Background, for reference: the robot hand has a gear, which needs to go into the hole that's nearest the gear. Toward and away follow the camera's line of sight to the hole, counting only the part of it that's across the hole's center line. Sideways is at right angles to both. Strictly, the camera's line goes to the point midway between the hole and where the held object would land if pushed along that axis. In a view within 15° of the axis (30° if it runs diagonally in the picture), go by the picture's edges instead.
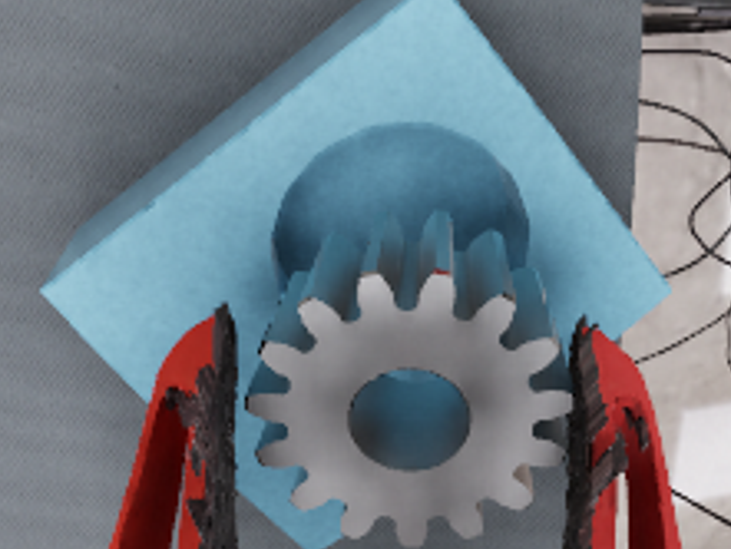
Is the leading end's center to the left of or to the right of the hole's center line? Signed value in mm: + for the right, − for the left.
-3.3
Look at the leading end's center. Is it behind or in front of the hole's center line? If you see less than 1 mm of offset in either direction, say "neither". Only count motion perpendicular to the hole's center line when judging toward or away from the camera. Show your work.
Leading end at (415, 338), hole at (402, 249)
Gap along the axis ≈ 17.5 mm
Pushed straight in, it lands at (399, 294)
Its miss has a component of 41.3 px away from the viewer
Scale that way ≈ 5.36 px/mm
Offset = 41.3 / 5.36 = 7.7 mm
Answer: behind
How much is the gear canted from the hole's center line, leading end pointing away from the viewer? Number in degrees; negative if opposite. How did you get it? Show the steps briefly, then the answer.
Leading end at (415, 338)
20 mm back along its center line: (410, 400)
If it were straight, that would be at (438, 402)
The difference has a component of 9.6 px toward the viewer
At about 6.28 px/mm, that's 9.6 / 6.28 = 1.5 mm
Its back end leans asin(1.5 / 20) = 4° that way, so its leading end points away from the viewer
Answer: 4
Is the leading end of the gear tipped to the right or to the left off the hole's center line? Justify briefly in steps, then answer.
Leading end at (415, 338)
20 mm back along its center line: (410, 400)
If it were straight, that would be at (438, 402)
The difference has a component of 25.1 px to the left
At about 7.57 px/mm, that's 25.1 / 7.57 = 3.3 mm
Its back end leans asin(3.3 / 20) = 9° that way, so its leading end points to the right
Answer: right
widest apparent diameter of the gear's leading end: 276 px
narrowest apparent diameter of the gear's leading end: 243 px
